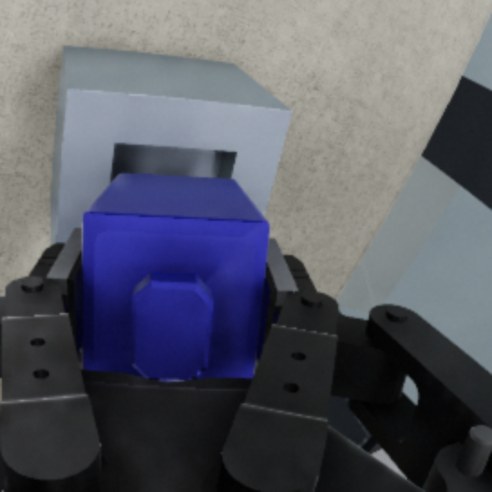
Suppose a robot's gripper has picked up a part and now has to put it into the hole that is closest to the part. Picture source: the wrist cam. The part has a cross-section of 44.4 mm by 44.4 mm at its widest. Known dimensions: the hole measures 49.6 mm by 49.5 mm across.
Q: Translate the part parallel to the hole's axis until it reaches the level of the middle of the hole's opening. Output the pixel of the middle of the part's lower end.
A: [165, 211]
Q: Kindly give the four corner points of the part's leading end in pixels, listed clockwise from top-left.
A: [118, 172], [236, 178], [227, 290], [114, 285]
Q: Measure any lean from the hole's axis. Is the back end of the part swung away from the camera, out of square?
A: No
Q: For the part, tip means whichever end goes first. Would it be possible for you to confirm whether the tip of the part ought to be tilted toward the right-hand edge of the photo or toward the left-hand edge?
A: It ought to be tilted toward the left-hand edge.
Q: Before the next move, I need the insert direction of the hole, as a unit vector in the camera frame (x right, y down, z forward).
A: [-0.22, -0.51, 0.83]
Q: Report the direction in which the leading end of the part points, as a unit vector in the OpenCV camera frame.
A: [0.01, -0.21, 0.98]
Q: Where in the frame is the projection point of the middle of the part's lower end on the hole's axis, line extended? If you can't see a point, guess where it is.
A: [176, 224]
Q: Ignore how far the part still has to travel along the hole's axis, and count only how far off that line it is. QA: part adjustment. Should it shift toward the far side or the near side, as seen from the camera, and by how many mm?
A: Near side, 3 mm
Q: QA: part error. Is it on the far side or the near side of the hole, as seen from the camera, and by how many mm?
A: Far side, 3 mm
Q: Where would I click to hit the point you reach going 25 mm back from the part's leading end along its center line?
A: [173, 250]
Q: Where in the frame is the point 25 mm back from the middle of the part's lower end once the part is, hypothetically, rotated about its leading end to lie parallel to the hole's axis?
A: [189, 271]
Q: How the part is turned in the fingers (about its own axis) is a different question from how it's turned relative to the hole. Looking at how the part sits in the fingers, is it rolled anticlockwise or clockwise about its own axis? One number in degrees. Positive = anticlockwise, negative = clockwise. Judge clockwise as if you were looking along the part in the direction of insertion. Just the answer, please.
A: 0
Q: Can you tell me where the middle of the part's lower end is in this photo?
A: [174, 233]
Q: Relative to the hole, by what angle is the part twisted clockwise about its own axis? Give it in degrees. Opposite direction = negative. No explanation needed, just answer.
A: -4
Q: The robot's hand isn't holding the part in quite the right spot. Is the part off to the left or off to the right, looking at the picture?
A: It's off to the left.
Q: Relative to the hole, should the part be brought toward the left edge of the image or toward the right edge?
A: It should be brought toward the right edge.
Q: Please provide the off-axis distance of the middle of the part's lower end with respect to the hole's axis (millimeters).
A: 4
